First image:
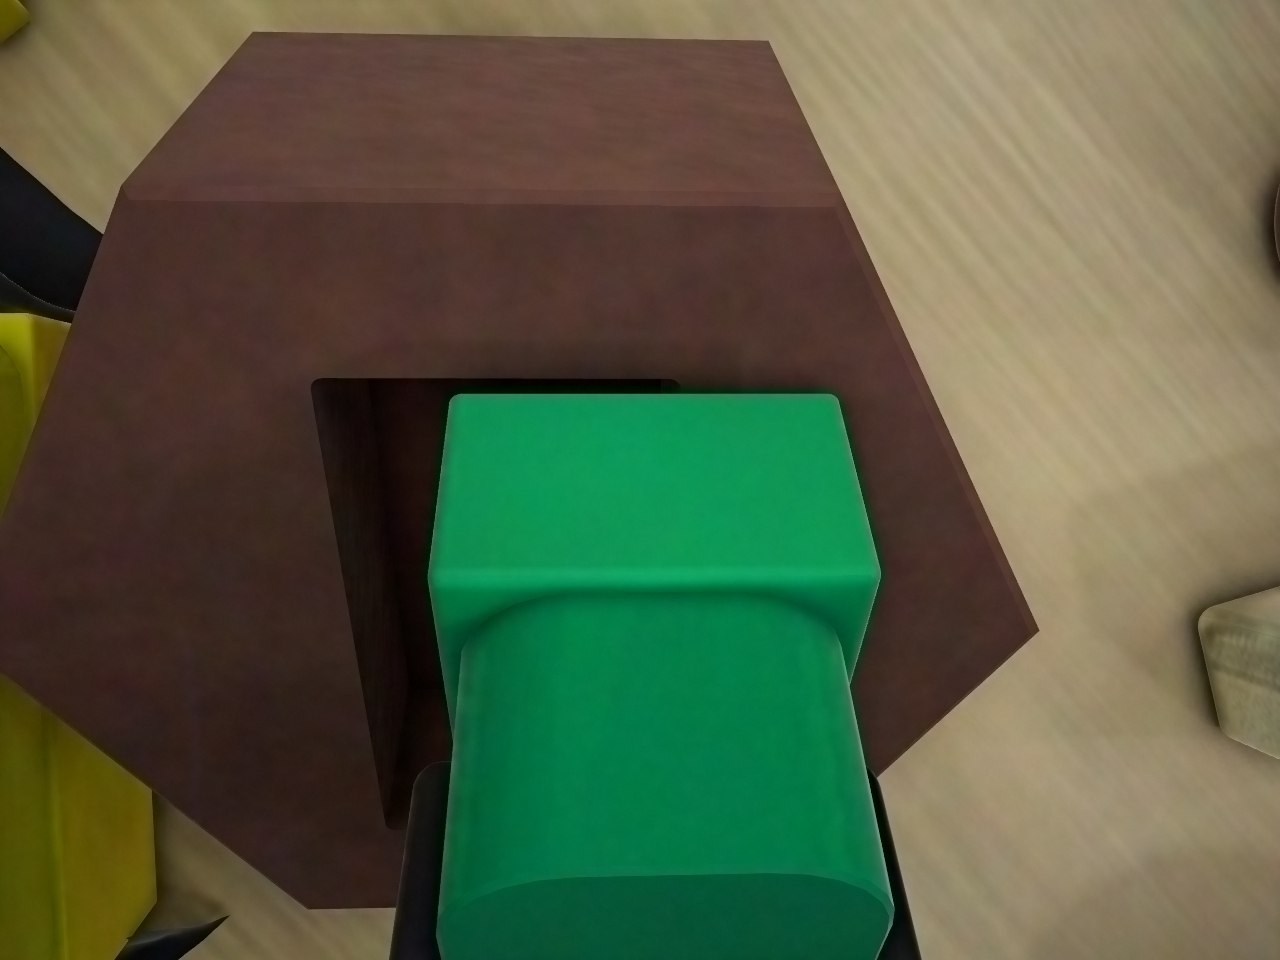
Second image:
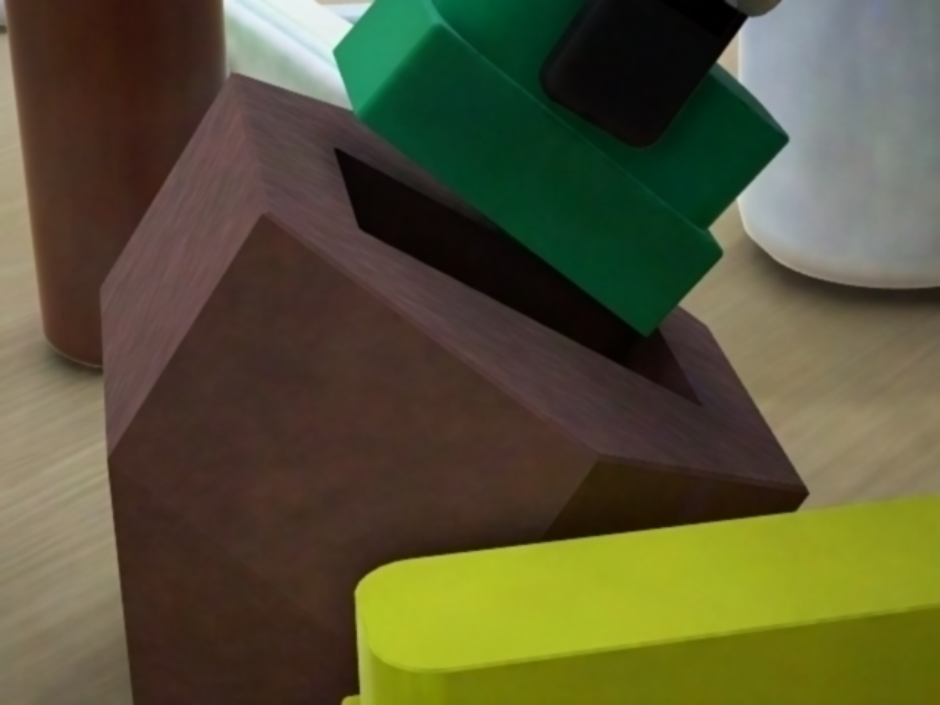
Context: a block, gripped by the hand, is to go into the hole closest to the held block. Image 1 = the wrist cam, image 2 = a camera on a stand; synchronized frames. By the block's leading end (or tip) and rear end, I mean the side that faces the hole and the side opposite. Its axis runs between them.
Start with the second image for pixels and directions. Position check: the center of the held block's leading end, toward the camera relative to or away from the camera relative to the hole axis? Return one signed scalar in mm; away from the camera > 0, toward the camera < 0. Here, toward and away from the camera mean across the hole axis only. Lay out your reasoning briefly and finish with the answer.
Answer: The second image: leading end at [489, 194], hole at [517, 276]
The first image: leading end at [634, 635], hole at [511, 639]
Let g be the gap along the axis, d the offset away from the second image's camera, and s the offset to the right in the second image
s ≈ -11.1 mm
In the second image it looks 8.6 mm out along the axis: 0.96 g + 0.26 d = 8.6
In the first image it looks 12.0 mm across the axis (right is positive): 0.95 d - 0.3 s = 12.0
Solving: g = 6.5 mm, d = 9.1 mm
So: 9.1
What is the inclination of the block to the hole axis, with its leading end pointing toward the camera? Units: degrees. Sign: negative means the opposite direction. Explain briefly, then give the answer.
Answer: If it were straight, the block would be seen about 76° from end-on
It's seen about 79° from end-on
Its rear end leans 79 - 76 = 3° away from the camera, so its leading end points toward the camera
So: 3
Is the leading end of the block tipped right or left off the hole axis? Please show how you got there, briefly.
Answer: Leading end at [489, 194]
10 mm back along its center line: [530, 148]
If it were straight, that would be at [523, 143]
The difference has a component of 8.4 px right
At about 6.18 px/mm, that's 8.4 / 6.18 = 1.4 mm
Its rear end leans asin(1.4 / 10) = 8° that way, so its leading end points left
So: left
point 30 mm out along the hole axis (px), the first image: [493, 889]
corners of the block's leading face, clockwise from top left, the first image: [448, 393], [841, 393], [756, 794], [494, 798]
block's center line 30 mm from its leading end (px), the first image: [647, 937]
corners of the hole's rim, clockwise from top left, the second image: [332, 145], [651, 316], [704, 408], [359, 229]
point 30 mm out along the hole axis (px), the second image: [622, 122]
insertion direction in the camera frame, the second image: [-0.54, 0.79, 0.31]
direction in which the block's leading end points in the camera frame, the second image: [-0.65, 0.72, 0.24]
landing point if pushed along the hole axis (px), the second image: [468, 225]
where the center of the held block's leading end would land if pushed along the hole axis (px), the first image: [632, 591]
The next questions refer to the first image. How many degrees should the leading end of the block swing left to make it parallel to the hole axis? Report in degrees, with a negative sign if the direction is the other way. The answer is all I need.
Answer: 0
